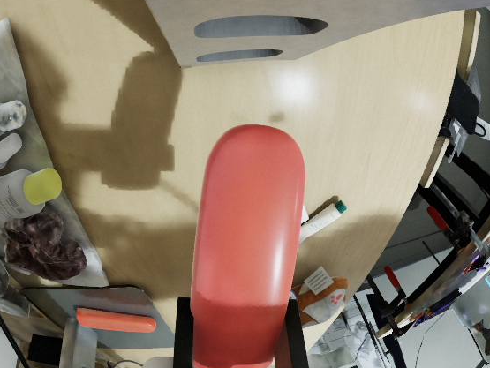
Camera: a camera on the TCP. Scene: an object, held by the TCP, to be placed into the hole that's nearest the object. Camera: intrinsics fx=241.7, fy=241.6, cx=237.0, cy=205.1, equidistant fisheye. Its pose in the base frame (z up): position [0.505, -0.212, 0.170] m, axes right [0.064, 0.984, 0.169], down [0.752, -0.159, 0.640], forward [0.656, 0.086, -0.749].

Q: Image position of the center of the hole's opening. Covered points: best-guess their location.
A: x=262, y=27
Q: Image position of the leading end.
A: x=260, y=125
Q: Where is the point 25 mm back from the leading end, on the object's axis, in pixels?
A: x=252, y=198
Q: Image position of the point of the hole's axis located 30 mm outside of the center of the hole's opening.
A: x=272, y=120
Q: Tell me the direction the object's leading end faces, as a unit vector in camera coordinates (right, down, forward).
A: [0.10, -0.96, -0.28]
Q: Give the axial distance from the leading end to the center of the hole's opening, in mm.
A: 32
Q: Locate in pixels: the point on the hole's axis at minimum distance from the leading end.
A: x=273, y=125
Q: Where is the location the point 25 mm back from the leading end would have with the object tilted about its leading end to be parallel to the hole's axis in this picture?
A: x=266, y=194
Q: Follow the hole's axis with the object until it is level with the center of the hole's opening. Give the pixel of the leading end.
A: x=250, y=33
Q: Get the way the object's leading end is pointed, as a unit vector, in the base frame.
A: [-0.89, 0.22, -0.39]
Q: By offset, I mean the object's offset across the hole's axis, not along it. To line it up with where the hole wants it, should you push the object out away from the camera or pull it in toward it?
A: Pull in
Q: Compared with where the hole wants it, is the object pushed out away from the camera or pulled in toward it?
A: Pushed out
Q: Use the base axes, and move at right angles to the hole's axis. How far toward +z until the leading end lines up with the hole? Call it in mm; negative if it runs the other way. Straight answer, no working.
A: 6
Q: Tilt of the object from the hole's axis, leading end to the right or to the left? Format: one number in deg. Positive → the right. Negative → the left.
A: 10.9
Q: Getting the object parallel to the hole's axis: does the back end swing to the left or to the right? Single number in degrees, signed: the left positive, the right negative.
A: -10.9
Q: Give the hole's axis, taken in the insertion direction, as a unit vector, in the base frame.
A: [-0.96, 0.00, -0.29]
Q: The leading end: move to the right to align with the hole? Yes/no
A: yes
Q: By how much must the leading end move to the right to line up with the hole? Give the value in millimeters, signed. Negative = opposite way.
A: 4
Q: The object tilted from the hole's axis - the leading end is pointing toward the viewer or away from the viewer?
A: away
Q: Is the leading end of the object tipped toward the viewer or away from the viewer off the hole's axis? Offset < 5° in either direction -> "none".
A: away
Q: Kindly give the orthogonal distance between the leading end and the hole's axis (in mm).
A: 7
